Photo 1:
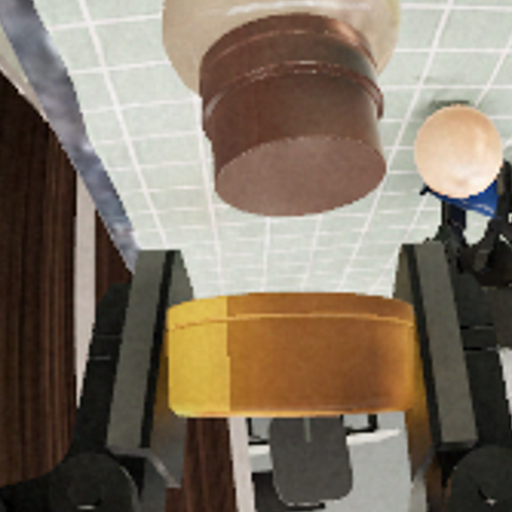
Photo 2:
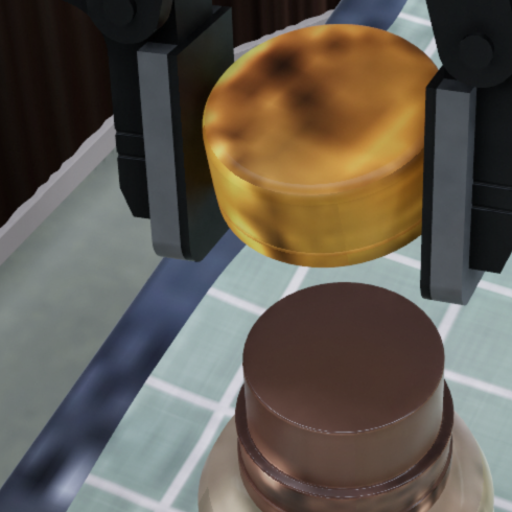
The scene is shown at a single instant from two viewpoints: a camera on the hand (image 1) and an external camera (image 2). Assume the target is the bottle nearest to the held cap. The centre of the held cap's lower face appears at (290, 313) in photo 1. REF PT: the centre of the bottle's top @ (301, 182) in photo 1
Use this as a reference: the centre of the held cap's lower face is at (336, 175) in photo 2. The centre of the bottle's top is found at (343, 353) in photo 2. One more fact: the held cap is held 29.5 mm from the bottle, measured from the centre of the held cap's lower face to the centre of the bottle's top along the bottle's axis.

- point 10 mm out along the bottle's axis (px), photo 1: (307, 228)
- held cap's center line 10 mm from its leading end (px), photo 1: (291, 374)
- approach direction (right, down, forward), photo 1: [-0.12, -0.92, 0.36]
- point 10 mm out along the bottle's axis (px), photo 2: (343, 313)
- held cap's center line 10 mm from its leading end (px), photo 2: (328, 132)
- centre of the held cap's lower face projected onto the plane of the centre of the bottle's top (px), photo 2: (337, 299)
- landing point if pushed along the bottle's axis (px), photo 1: (272, 156)

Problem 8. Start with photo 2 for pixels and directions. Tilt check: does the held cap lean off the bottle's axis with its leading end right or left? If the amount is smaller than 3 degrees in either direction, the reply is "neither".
right

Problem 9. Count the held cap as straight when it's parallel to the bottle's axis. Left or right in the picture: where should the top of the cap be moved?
Right

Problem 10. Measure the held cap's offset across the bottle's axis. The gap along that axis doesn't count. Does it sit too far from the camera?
Yes.

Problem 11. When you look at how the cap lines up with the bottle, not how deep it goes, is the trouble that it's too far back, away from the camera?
Yes

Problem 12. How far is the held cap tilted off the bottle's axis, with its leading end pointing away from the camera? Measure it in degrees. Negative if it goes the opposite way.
4

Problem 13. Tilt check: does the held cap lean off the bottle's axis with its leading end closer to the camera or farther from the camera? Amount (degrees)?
4 degrees farther

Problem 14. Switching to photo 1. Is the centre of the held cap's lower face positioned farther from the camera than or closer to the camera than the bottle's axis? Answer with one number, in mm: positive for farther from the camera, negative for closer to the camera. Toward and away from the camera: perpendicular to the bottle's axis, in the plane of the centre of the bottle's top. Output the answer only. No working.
-11.8

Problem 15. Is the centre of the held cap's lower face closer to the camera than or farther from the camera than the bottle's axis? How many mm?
11.8 mm closer
